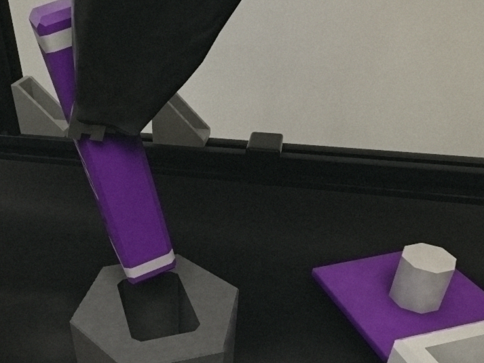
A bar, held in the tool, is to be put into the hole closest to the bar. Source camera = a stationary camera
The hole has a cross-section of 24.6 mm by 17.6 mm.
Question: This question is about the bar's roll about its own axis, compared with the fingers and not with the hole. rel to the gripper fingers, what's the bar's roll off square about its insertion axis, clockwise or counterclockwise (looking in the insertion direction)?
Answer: counterclockwise
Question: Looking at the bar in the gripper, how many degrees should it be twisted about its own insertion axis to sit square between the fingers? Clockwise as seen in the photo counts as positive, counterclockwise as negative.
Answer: 7°
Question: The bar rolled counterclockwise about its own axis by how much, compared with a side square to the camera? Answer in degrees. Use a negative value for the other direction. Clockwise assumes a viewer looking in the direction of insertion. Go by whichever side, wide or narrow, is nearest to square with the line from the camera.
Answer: 6
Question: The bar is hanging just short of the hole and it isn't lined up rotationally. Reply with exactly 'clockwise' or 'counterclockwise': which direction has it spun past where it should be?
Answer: counterclockwise
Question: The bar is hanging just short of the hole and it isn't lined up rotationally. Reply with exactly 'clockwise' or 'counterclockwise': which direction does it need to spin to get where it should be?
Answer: clockwise
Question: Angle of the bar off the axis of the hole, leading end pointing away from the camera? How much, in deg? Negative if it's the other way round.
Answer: -1
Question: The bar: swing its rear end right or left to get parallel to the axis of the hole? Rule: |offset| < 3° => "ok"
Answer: Right
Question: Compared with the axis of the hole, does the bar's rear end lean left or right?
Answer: Left
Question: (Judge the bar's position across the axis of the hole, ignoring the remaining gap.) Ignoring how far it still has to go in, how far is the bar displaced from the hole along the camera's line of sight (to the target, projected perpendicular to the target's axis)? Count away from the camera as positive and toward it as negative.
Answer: +8.8 mm
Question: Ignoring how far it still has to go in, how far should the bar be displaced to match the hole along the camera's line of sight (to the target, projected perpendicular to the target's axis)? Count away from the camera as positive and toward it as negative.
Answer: -8.8 mm
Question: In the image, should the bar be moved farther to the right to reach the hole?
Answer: Yes
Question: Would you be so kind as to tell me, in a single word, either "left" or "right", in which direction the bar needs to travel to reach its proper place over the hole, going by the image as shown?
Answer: right
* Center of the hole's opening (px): (156,303)
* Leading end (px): (144,259)
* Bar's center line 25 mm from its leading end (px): (118,178)
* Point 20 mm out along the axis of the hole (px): (153,241)
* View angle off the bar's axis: 55°
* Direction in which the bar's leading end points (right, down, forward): [0.25, 0.79, 0.56]
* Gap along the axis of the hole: 8.2 mm
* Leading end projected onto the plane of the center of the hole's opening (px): (146,282)
